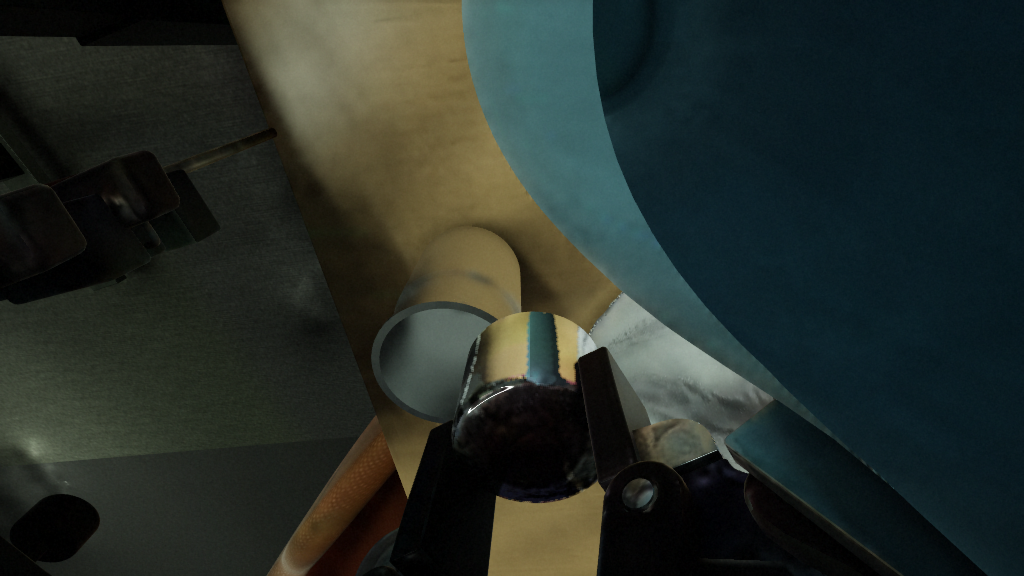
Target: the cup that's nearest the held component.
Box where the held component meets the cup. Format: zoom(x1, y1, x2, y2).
zoom(260, 0, 790, 530)
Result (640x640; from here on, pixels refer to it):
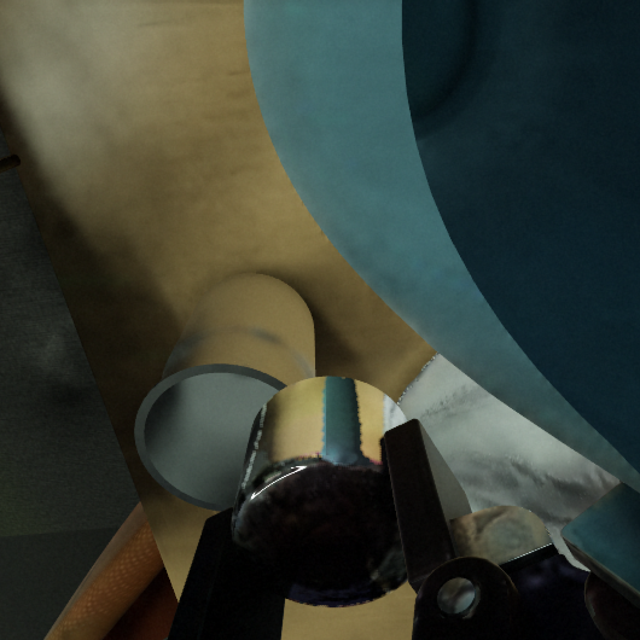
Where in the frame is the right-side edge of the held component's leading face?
(410, 456)
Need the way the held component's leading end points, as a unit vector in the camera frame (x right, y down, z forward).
[0.05, -0.43, 0.90]
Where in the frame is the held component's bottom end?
(330, 445)
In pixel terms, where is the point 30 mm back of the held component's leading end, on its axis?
(328, 542)
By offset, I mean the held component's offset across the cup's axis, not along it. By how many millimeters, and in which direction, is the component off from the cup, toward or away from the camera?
30.9 mm toward the camera
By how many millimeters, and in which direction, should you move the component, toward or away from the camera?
30.9 mm away from the camera
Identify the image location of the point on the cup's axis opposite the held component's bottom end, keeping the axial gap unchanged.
(207, 528)
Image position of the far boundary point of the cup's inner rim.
(222, 504)
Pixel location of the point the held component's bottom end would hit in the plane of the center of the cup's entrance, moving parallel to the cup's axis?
(328, 368)
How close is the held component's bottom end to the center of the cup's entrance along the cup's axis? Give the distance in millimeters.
35.2 mm
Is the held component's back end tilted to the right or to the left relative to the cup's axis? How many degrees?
Left, 2°
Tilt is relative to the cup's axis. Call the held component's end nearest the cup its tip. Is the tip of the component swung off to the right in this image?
Yes.
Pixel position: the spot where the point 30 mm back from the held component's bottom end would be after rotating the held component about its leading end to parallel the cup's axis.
(333, 547)
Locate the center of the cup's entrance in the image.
(227, 442)
